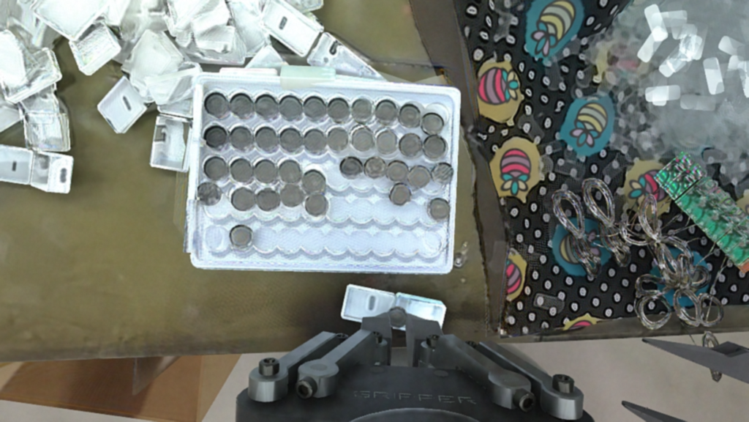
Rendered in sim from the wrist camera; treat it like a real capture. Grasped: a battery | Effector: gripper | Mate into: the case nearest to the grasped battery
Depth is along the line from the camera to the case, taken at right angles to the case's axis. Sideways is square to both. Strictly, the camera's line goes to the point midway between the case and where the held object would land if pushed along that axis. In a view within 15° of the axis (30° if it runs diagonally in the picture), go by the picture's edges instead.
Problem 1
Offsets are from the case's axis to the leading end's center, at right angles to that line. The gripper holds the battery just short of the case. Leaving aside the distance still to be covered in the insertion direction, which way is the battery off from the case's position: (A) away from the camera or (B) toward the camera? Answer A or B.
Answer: B
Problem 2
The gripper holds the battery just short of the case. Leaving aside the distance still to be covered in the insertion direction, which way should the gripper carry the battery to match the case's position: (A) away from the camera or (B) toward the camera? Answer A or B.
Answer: A
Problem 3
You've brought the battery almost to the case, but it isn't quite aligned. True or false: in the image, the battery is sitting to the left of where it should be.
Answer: True
